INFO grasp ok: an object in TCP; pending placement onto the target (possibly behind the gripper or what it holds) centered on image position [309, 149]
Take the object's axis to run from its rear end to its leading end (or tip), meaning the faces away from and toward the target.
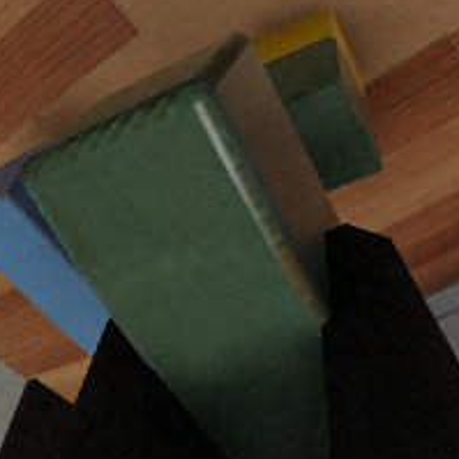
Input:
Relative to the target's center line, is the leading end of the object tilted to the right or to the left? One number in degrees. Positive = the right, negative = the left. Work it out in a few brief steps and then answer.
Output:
Leading end at x=281, y=274
20 mm back along its center line: x=266, y=345
If it were straight, that would be at x=276, y=361
The difference has a component of 10.0 px to the left
At about 6.32 px/mm, that's 10.0 / 6.32 = 1.6 mm
Its rear end leans asin(1.6 / 20) = 5° that way, so its leading end points to the right
Answer: 5
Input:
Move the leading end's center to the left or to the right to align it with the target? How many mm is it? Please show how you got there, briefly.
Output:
Leading end at x=281, y=274, target at x=309, y=149
Gap along the axis ≈ 43.0 mm
Pushed straight on, it lands at x=287, y=147
Its miss has a component of 22.5 px to the left
Scale that way ≈ 4.05 px/mm
Offset = 22.5 / 4.05 = 5.6 mm
Answer: Right, 5.6 mm
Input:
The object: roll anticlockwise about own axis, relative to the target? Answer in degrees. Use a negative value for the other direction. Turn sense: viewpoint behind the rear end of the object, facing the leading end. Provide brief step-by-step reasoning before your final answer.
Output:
Across its leading end, its midline runs from x=212, y=295 to x=356, y=248
Matched to the target, that would run from x=214, y=298 to x=355, y=245
So it's rolled about 3° clockwise
Answer: -3
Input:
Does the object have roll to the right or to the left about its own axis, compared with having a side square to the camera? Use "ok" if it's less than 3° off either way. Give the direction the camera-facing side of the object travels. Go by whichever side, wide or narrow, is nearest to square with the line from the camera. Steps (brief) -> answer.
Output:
Across its leading end, its midline runs from x=212, y=295 to x=356, y=248
Square to the camera, that would run from x=203, y=258 to x=360, y=288
So it's rolled about 35° to the left
Answer: Left
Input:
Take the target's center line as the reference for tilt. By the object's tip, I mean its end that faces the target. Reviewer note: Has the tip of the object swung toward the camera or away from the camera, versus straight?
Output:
The tip has swung 11° away from the camera.
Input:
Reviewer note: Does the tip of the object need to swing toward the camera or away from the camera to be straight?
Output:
The tip needs to swing 11° toward the camera.
